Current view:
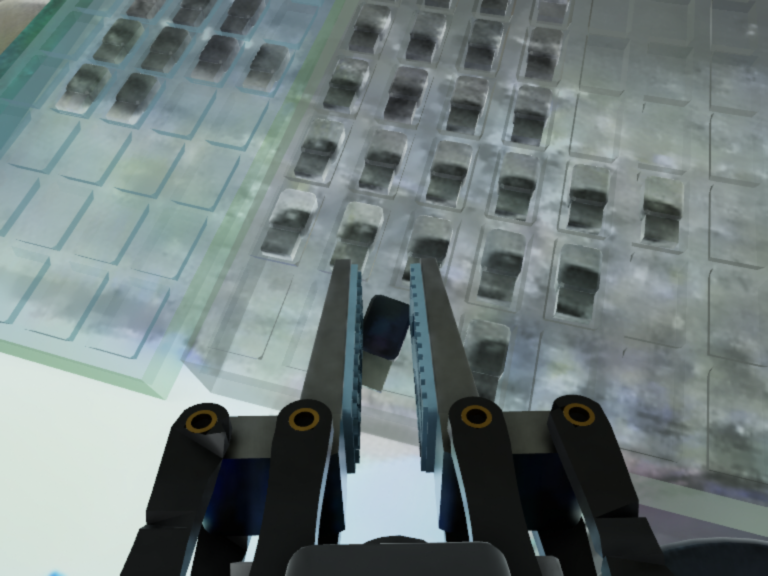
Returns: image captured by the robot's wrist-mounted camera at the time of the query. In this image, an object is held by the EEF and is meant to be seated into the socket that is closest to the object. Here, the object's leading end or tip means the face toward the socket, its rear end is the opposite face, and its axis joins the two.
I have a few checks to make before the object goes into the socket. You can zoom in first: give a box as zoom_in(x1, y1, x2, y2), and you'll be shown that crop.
zoom_in(260, 290, 510, 540)
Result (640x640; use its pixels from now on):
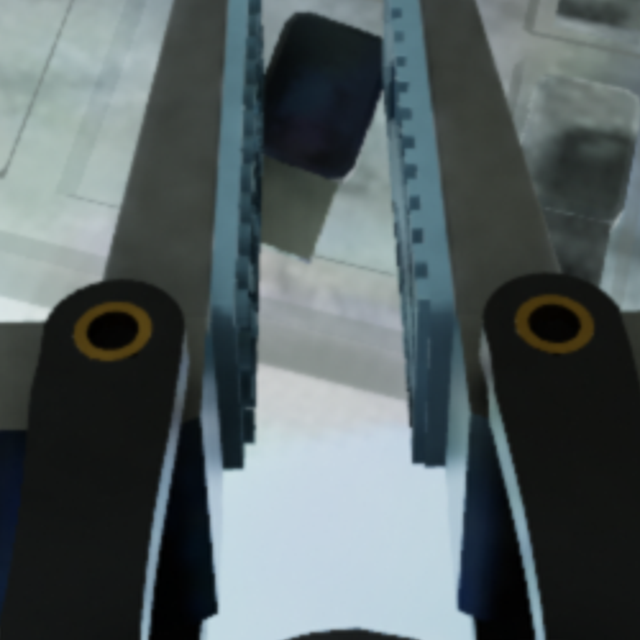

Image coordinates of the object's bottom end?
(305,140)

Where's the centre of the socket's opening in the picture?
(361,138)

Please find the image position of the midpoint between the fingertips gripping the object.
(322,19)

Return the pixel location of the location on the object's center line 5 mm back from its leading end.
(305,133)

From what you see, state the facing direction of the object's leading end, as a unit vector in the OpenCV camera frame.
[0.01, 0.28, 0.96]

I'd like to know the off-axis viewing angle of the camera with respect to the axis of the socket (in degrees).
23°

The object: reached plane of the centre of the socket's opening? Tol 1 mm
no

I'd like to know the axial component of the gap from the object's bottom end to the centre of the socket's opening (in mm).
8.1 mm

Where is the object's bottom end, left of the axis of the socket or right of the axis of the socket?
left

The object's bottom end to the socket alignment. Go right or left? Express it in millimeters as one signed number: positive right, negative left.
7.2

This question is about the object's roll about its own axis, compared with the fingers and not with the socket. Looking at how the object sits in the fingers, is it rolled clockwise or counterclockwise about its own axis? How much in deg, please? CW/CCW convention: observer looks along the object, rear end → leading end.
clockwise, 21°

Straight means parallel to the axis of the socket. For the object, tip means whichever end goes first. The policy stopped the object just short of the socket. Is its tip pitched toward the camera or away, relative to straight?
Its tip is pitched away from the camera.

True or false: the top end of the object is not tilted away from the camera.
True

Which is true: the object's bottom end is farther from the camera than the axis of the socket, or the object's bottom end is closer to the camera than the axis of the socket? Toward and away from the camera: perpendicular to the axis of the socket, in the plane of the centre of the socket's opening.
closer

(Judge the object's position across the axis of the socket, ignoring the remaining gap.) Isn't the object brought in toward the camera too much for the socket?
Yes

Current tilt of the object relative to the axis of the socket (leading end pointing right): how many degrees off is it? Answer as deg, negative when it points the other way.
-1

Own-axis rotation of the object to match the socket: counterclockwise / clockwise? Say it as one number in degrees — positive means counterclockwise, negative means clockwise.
6

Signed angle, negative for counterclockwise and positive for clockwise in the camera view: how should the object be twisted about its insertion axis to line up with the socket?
-6°
